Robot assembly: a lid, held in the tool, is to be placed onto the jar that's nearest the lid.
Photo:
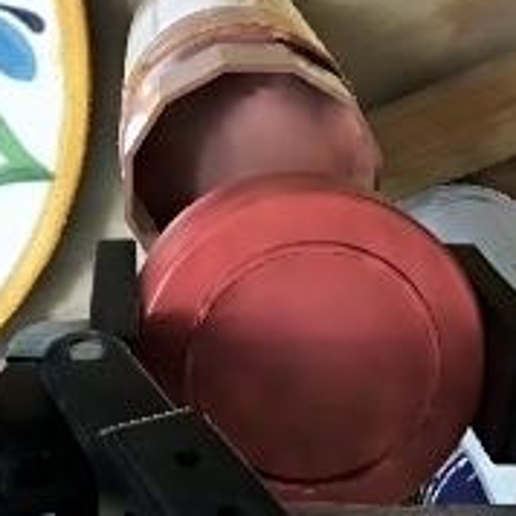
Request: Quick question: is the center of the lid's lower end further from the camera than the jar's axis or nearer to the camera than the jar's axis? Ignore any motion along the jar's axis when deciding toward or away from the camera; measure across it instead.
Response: further
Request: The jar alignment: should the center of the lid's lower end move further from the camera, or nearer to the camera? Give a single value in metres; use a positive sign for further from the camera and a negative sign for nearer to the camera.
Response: -0.0178
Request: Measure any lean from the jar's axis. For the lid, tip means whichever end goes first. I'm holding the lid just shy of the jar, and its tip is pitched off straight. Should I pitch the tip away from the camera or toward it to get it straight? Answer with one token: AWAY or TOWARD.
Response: TOWARD
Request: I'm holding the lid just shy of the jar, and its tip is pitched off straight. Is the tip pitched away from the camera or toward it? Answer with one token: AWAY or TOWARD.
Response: AWAY
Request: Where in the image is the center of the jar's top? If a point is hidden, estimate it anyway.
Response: (252, 189)
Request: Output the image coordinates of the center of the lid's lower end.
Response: (288, 329)
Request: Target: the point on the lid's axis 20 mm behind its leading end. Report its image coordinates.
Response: (313, 367)
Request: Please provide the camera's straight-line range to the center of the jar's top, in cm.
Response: 17.5 cm
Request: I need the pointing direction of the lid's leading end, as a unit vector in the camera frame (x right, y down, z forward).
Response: [-0.01, -0.17, 0.99]
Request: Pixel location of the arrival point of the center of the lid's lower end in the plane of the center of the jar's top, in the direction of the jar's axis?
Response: (270, 270)
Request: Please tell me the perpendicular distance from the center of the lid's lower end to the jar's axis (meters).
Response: 0.0178 m
